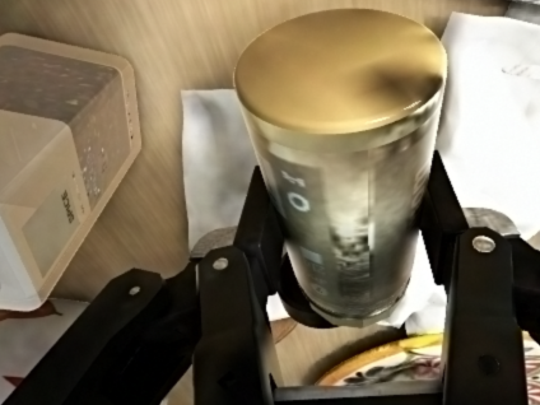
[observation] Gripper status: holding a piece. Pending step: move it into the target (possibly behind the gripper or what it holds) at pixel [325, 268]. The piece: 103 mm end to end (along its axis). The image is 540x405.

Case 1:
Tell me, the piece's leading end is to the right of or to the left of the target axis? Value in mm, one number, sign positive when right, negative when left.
+12
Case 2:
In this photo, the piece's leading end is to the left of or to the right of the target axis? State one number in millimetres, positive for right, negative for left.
+12
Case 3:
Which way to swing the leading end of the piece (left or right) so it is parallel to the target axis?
Right
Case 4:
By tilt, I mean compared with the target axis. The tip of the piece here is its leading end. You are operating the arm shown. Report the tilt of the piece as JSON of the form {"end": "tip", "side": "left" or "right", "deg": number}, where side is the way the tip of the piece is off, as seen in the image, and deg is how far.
{"end": "tip", "side": "left", "deg": 2}
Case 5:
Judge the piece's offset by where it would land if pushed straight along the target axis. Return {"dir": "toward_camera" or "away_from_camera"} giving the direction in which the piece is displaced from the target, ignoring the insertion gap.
{"dir": "toward_camera"}
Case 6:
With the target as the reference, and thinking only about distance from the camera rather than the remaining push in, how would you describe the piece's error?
Closer to the camera than the target
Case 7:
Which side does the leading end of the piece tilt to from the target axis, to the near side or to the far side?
Far side
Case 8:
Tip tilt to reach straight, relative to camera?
13° toward the camera.
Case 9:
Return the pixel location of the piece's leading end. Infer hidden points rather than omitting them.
[354, 277]
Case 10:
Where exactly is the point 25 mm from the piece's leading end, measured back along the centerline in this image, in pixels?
[352, 246]
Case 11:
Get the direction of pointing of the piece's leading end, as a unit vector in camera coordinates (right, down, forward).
[0.08, 0.62, 0.78]
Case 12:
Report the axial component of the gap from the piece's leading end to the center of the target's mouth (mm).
11 mm
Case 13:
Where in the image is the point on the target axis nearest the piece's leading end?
[321, 253]
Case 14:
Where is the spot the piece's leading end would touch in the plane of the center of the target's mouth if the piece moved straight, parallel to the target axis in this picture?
[357, 293]
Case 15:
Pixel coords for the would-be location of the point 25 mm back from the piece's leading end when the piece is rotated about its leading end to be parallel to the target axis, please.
[346, 235]
